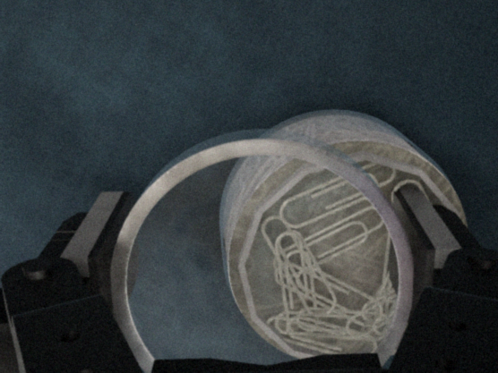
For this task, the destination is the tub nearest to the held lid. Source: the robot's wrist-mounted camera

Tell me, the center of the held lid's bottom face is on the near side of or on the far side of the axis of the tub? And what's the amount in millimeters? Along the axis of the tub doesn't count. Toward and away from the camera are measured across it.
near side, 11.7 mm

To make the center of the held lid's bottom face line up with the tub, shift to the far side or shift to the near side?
far side

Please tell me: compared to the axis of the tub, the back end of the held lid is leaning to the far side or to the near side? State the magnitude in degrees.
near side, 5 deg

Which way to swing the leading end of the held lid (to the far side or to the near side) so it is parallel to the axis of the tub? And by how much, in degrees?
near side, 5 deg

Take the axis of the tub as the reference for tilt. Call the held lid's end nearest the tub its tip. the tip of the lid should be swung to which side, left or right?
left

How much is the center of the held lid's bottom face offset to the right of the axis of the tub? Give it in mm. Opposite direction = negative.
-19.4
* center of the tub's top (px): (355, 266)
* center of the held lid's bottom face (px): (263, 265)
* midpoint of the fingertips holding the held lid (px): (262, 229)
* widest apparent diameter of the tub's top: 232 px
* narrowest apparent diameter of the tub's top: 203 px
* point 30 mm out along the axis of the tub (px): (392, 336)
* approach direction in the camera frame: [-0.13, -0.29, 0.95]
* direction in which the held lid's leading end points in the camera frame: [-0.05, -0.22, 0.97]
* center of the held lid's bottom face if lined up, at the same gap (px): (361, 278)
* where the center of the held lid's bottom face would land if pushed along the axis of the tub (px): (260, 253)
